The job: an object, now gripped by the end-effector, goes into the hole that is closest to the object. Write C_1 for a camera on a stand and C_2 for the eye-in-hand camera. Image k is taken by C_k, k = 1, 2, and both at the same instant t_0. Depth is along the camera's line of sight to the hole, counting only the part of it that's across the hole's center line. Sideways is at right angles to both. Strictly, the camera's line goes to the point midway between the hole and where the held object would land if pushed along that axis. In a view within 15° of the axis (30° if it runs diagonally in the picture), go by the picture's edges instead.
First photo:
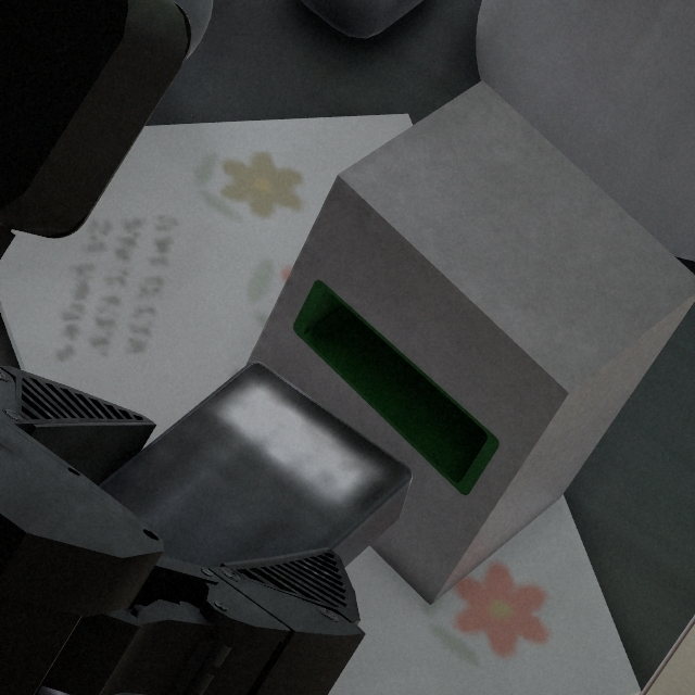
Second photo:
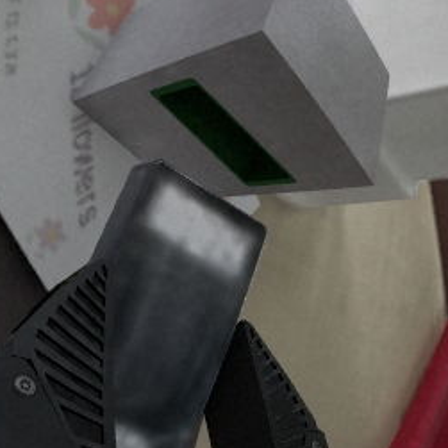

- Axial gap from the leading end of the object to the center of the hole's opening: 0.0253 m
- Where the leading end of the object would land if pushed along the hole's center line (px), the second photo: [226, 139]
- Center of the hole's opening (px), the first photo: [393, 384]
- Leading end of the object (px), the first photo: [330, 432]

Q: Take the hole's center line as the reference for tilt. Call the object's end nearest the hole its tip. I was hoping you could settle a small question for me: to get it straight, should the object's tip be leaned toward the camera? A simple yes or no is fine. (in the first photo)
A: No
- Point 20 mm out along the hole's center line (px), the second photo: [210, 183]
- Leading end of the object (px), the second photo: [204, 195]

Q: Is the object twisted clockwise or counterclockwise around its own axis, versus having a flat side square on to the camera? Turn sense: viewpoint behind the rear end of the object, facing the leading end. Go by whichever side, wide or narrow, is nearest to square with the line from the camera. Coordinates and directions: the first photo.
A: Counterclockwise
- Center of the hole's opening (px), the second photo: [227, 139]
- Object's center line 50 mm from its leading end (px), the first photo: [201, 543]
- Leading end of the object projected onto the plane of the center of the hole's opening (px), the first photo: [393, 385]
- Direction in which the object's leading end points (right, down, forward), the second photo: [0.36, -0.83, 0.42]
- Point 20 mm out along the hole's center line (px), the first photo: [343, 420]

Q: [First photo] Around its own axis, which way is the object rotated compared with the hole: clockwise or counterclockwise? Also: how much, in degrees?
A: Counterclockwise, 8°

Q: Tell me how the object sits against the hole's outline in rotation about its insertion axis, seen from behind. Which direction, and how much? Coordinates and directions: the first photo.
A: Counterclockwise, 8 degrees
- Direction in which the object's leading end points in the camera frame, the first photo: [0.62, -0.52, 0.58]

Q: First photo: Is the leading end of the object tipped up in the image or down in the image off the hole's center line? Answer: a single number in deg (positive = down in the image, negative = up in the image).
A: -3

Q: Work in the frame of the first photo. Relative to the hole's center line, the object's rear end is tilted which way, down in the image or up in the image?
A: Down
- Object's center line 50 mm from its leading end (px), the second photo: [152, 327]

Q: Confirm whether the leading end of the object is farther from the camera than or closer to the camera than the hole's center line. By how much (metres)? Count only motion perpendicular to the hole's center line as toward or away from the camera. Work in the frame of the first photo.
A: Farther, 0.0004 m

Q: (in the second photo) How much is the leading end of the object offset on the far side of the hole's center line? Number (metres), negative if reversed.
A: 0.0005
